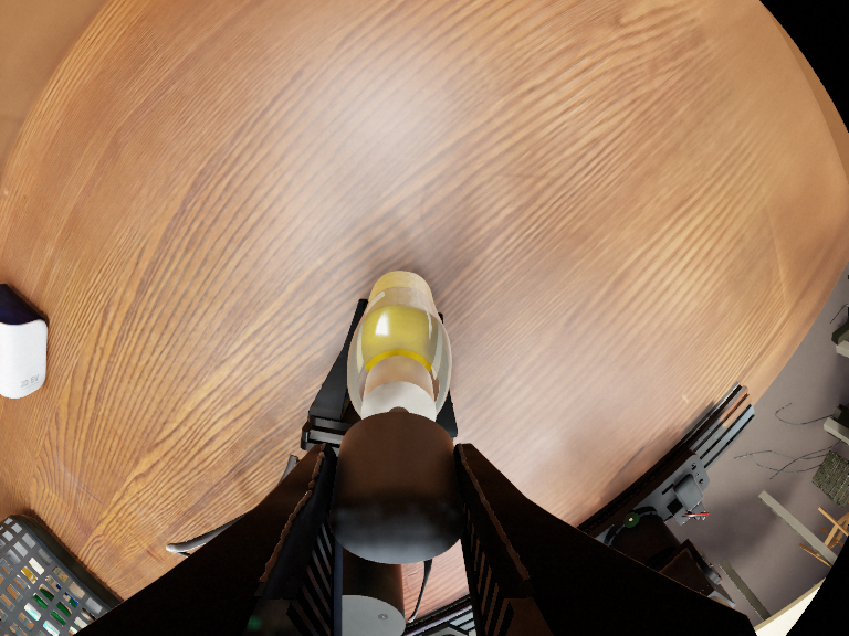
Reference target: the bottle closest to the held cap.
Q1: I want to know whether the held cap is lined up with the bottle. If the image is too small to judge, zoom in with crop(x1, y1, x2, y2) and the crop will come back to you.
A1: crop(250, 320, 530, 600)
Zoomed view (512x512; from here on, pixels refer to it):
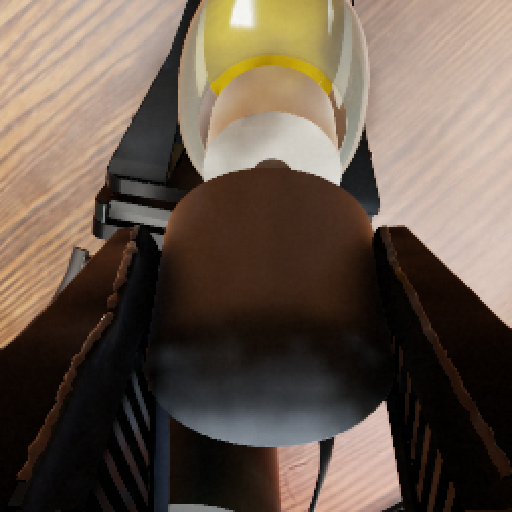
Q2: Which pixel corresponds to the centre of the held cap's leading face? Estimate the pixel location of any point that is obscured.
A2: x=269, y=251
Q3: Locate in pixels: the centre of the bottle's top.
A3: x=272, y=177
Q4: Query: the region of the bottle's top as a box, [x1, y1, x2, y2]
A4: [203, 114, 341, 234]
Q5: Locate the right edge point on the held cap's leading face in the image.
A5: x=375, y=251
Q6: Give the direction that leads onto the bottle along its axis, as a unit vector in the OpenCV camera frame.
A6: [-0.06, -0.24, 0.97]
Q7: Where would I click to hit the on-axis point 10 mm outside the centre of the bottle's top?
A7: x=272, y=203
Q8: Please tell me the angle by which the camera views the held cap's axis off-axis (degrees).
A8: 43°
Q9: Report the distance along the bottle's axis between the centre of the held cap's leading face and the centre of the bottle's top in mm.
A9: 28.0 mm
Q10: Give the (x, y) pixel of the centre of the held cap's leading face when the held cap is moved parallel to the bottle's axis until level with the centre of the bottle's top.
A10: x=271, y=167
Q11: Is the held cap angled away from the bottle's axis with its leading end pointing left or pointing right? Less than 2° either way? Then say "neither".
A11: neither
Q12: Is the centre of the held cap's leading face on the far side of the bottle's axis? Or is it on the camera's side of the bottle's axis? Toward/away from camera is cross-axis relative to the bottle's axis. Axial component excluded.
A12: camera's side
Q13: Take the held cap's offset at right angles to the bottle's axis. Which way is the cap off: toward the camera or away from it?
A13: Toward the camera, 2.2 mm.
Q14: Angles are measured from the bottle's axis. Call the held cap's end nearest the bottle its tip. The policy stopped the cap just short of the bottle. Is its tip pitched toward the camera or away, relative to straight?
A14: Its tip is pitched toward the camera.
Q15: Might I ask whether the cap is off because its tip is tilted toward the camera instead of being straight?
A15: Yes
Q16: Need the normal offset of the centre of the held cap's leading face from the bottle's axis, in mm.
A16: 2.2 mm
